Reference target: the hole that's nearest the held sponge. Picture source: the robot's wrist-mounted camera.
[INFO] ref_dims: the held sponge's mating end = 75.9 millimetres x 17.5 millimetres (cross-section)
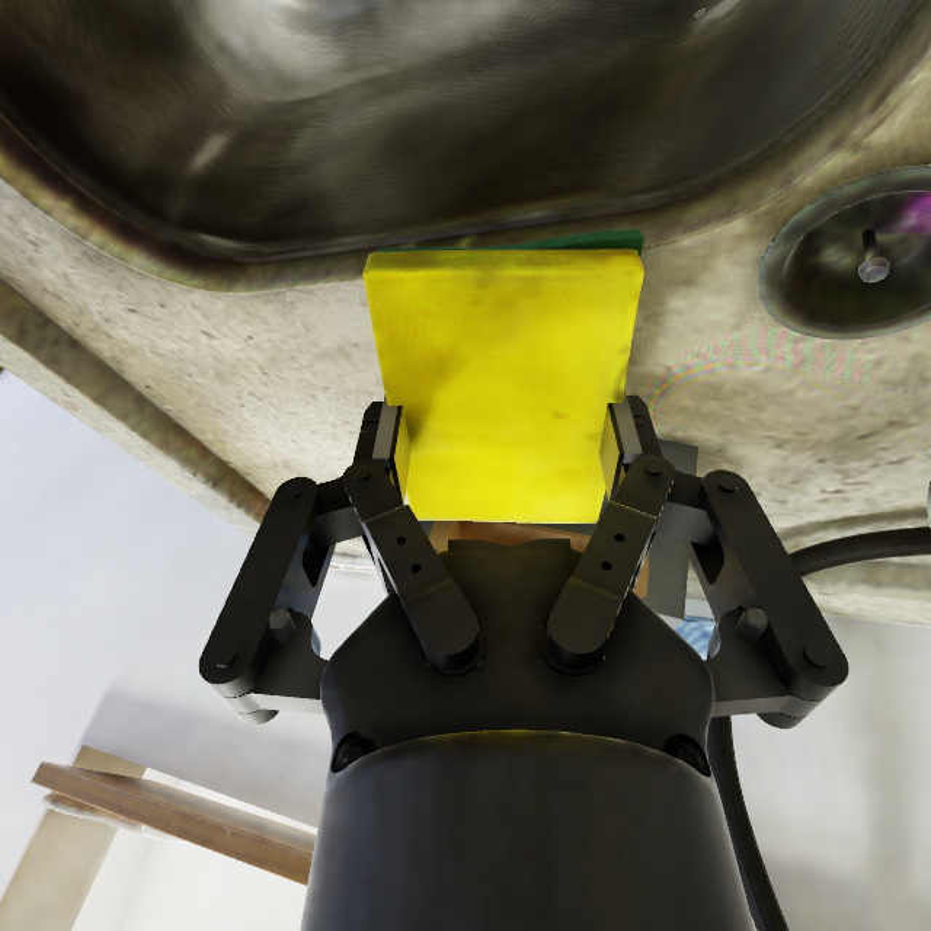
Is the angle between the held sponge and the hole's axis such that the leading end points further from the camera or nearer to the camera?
nearer

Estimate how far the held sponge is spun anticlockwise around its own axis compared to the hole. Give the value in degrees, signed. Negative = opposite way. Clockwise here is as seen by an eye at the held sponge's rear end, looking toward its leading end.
13.3

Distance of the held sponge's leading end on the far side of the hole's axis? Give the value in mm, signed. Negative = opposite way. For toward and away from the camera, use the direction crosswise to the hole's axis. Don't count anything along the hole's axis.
10

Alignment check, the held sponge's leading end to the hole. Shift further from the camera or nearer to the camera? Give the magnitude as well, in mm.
10 mm nearer
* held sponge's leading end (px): (503, 508)
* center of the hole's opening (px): (536, 549)
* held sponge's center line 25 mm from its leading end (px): (503, 467)
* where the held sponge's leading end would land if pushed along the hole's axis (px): (503, 525)
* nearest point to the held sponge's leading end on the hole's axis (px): (538, 533)
